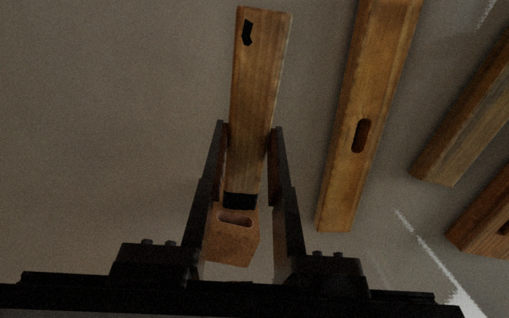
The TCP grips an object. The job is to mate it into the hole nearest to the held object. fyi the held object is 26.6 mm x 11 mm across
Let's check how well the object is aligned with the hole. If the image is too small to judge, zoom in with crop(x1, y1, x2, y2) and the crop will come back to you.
crop(180, 120, 340, 280)
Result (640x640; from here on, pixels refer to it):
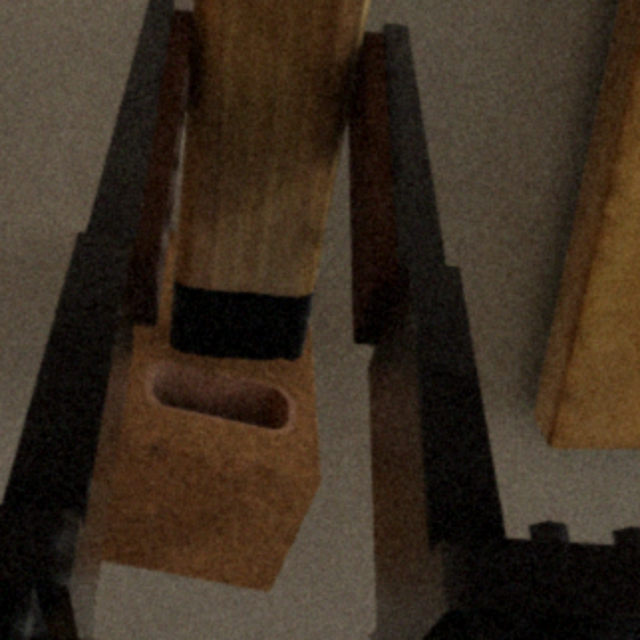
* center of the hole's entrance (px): (222, 396)
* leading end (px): (236, 341)
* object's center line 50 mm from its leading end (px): (263, 137)
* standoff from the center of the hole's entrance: 8.9 mm
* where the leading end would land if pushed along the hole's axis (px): (224, 374)
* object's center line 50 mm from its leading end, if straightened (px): (317, 126)
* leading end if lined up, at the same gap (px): (234, 362)
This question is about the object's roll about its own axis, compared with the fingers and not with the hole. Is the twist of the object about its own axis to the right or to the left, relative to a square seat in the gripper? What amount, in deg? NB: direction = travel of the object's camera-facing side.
right, 0.4 degrees
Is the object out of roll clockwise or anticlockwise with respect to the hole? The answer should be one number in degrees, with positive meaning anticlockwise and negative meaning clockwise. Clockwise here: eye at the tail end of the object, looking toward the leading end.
1.2
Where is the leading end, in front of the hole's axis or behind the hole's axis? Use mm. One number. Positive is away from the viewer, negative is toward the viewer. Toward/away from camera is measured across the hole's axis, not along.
6.2
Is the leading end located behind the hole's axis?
yes
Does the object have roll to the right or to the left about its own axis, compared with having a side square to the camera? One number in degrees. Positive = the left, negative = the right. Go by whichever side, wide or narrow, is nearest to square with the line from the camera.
-3.6
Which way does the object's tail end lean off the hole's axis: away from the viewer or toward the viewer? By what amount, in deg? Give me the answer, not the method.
toward, 10.4 degrees
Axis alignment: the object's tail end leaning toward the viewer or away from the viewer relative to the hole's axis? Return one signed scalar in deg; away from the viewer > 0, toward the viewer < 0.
-10.4
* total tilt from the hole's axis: 13.6 degrees
